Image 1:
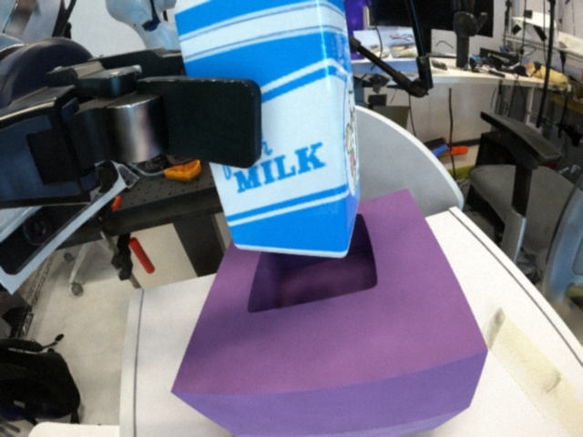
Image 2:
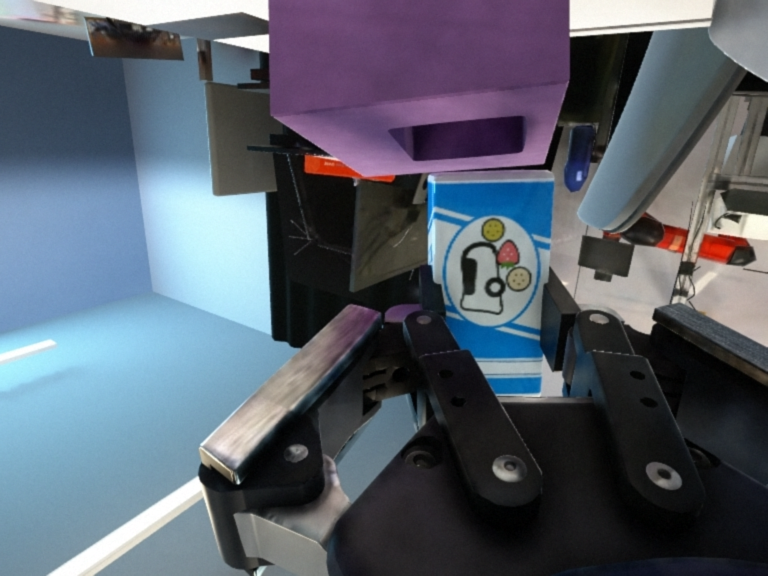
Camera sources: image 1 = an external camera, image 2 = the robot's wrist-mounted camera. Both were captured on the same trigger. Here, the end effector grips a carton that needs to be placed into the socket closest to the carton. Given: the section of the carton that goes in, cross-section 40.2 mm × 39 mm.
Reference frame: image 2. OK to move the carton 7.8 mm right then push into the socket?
Not yet. That move goes the wrong way. Swing the carton's tail end 13° to the near side, pivoting on its leading end. Turn it 13° counterclockwise, as seen from its tail end. Shift the carton 7.8 mm left. Then slide it straight in.
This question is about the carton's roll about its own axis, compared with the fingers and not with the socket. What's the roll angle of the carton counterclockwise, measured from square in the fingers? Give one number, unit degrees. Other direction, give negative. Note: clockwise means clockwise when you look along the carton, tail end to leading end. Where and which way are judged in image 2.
0
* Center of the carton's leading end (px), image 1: (302, 222)
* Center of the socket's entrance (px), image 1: (310, 257)
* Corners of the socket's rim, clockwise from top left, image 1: (264, 238), (363, 211), (381, 285), (243, 314)
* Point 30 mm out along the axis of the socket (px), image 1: (279, 187)
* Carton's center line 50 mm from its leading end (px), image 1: (280, 83)
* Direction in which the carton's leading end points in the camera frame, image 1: [0.15, 0.83, 0.54]
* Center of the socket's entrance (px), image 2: (461, 142)
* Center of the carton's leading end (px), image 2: (484, 171)
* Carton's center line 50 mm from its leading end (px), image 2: (480, 306)
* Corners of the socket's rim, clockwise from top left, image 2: (385, 128), (528, 113), (524, 153), (414, 161)
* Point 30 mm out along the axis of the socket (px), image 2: (462, 226)
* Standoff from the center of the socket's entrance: 11.0 mm
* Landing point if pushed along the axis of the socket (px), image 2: (484, 140)
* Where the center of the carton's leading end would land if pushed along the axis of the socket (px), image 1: (312, 244)
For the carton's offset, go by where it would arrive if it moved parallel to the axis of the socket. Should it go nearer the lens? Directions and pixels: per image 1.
Yes
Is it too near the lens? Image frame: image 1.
No
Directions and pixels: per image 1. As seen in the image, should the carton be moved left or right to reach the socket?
Left
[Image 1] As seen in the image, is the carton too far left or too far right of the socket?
Too far right
